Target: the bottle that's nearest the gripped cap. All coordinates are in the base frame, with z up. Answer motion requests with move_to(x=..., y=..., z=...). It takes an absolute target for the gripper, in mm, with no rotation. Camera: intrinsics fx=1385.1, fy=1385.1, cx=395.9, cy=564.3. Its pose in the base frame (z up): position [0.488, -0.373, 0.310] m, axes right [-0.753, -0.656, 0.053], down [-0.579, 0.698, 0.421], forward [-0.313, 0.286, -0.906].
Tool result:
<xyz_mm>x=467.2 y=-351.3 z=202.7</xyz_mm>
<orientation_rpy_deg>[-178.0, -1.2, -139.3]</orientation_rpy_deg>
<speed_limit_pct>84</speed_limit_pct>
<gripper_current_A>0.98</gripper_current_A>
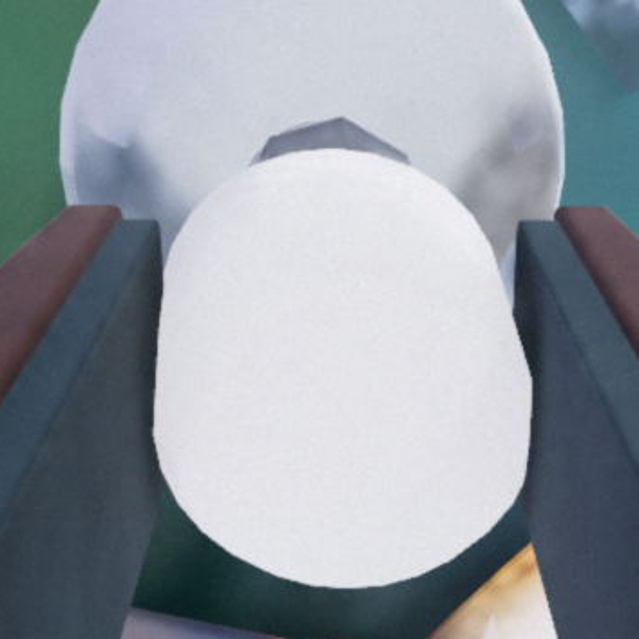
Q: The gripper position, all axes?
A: x=467.2 y=-351.3 z=202.7

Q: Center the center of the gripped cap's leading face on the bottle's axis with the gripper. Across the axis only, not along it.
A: move_to(x=464.7, y=-348.6, z=202.7)

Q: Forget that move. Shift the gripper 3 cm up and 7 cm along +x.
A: move_to(x=537.2, y=-351.3, z=232.7)
